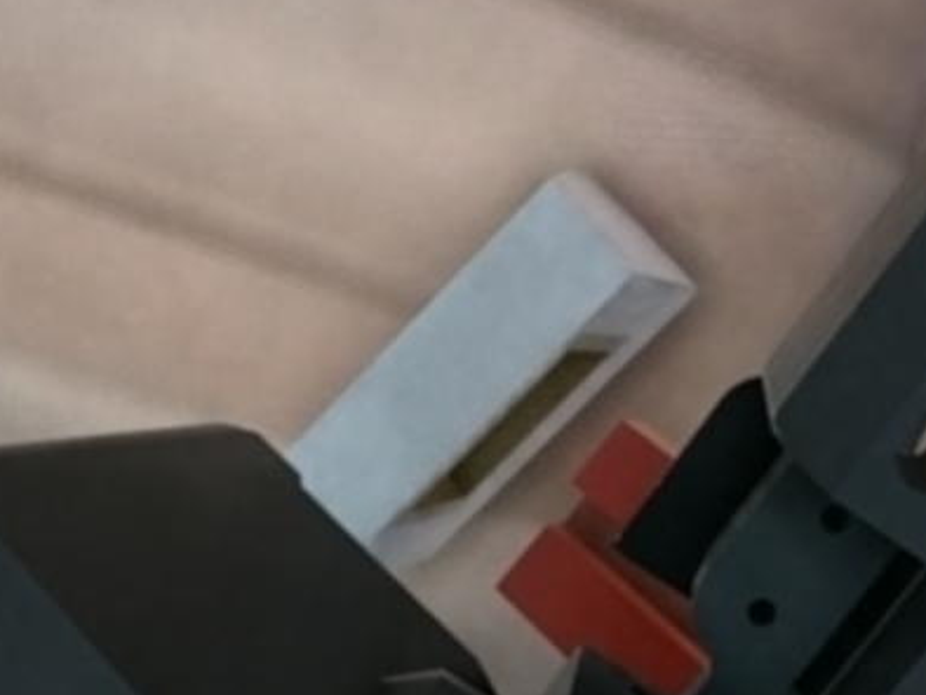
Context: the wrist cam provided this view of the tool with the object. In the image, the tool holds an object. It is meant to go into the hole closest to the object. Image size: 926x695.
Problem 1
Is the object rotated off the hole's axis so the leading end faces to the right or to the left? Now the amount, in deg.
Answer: Left, 8.2 deg
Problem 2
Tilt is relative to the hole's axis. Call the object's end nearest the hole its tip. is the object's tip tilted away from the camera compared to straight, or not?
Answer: yes
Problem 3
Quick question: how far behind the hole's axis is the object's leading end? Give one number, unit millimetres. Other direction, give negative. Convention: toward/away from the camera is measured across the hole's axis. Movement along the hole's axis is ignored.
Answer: +0.3
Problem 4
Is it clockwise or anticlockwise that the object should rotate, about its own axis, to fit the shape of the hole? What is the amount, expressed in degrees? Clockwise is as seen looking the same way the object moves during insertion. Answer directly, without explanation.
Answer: Anticlockwise, 7.5 deg
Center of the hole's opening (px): (513, 429)
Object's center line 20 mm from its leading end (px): (646, 565)
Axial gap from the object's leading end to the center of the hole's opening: 18.4 mm
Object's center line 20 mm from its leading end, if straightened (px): (636, 576)
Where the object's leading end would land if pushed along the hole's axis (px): (512, 430)
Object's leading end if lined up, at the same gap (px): (571, 498)
